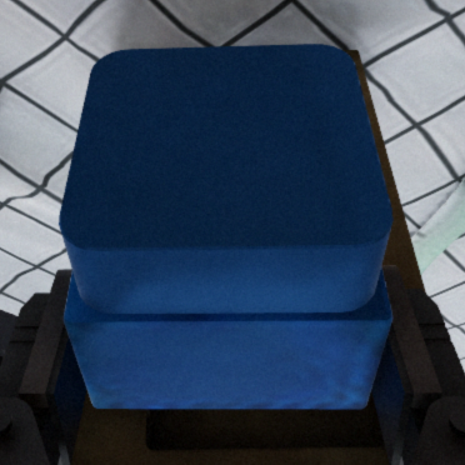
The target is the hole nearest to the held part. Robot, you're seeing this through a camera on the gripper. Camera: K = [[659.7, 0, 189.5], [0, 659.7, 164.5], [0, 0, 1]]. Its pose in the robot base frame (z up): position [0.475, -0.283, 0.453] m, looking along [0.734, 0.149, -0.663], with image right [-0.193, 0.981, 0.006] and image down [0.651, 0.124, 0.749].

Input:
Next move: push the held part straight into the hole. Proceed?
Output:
No. Tilt the held part's back end 2° to the right and 3° nearer to the camera, pivoting on its leading end. Move the held part 12.5 mm to the right and 2.2 mm further from the camera. Then guide it straight in.
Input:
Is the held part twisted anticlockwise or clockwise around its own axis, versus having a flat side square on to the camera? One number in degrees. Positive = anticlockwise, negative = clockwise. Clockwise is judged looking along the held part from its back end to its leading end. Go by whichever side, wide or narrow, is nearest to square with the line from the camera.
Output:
0
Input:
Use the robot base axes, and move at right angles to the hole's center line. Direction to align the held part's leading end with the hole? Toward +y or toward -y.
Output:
+y
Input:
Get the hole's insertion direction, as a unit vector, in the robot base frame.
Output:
[0.98, 0.21, 0.00]
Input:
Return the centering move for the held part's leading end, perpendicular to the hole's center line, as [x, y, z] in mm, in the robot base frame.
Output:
[-2.7, 12.4, -0.4]
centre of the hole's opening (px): (269, 324)
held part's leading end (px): (226, 292)
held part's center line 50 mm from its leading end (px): (223, 155)
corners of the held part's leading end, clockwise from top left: (118, 204), (332, 201), (368, 409), (90, 409)
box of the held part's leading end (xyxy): [90, 201, 368, 409]
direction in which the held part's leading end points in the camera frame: [0.05, 0.71, 0.70]
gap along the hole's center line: 18.4 mm
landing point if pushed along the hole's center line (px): (225, 326)
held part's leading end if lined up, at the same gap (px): (274, 290)
